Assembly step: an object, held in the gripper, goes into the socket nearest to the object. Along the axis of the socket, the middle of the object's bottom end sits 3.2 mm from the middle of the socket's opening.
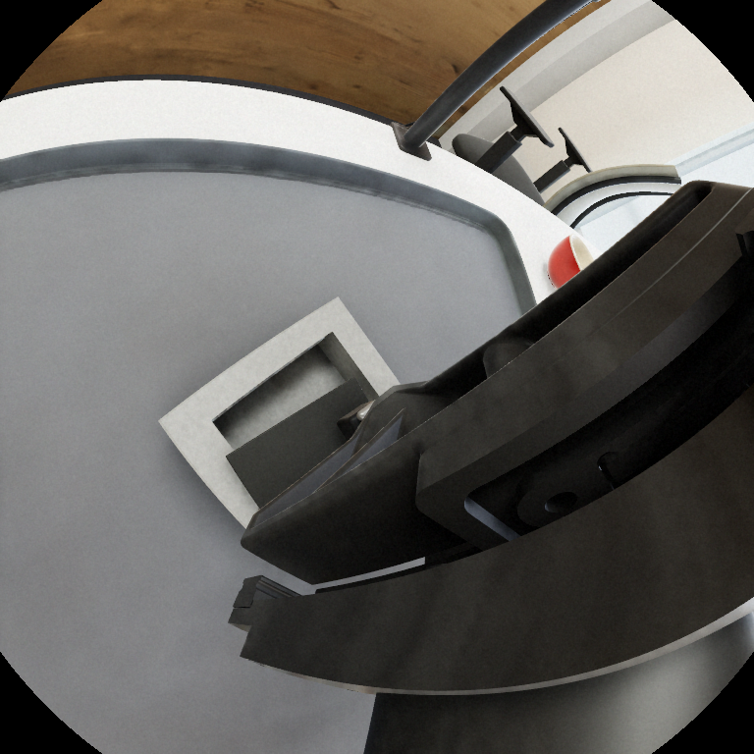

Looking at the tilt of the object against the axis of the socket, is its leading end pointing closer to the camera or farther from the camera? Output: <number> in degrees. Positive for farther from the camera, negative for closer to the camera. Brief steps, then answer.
If it were straight, the object would be seen about 22° from end-on
It's seen about 22° from end-on
Its back end leans 22 - 22 = 0°
Answer: 0

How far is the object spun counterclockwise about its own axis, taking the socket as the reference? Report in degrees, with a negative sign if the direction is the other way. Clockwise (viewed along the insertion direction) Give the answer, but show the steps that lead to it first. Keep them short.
Across its leading end, its midline runs from (293, 413) to (362, 521)
Matched to the socket, that would run from (286, 418) to (368, 515)
So it's rolled about 8° clockwise
Answer: -8

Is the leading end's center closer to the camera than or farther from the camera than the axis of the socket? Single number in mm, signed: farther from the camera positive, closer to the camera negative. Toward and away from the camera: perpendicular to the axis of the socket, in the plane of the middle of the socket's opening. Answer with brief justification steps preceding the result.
Leading end at (328, 470), socket at (316, 425)
Gap along the axis ≈ 3.2 mm
Pushed straight in, it lands at (326, 470)
Its miss has a component of 9.0 px farther from the camera
Scale that way ≈ 2.04 px/mm
Offset = 9.0 / 2.04 = 4.4 mm
Answer: 4.4

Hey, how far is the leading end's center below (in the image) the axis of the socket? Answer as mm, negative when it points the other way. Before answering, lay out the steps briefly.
Leading end at (328, 470), socket at (316, 425)
Gap along the axis ≈ 3.2 mm
Pushed straight in, it lands at (326, 470)
Its miss has a component of 44.7 px down in the image
Scale that way ≈ 2.17 px/mm
Offset = 44.7 / 2.17 = 20.6 mm
Answer: 20.6

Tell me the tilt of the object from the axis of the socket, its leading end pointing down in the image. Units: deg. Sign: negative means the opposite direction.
1

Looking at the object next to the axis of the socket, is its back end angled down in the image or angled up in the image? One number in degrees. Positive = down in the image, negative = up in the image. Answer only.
-1

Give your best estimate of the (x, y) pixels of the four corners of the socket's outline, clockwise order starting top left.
(211, 420), (332, 331), (402, 427), (302, 528)

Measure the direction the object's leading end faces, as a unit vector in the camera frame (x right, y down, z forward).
[-0.51, 0.23, 0.83]

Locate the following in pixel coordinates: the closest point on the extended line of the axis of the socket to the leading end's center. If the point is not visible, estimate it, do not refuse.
(318, 425)

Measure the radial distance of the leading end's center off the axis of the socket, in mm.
21.0
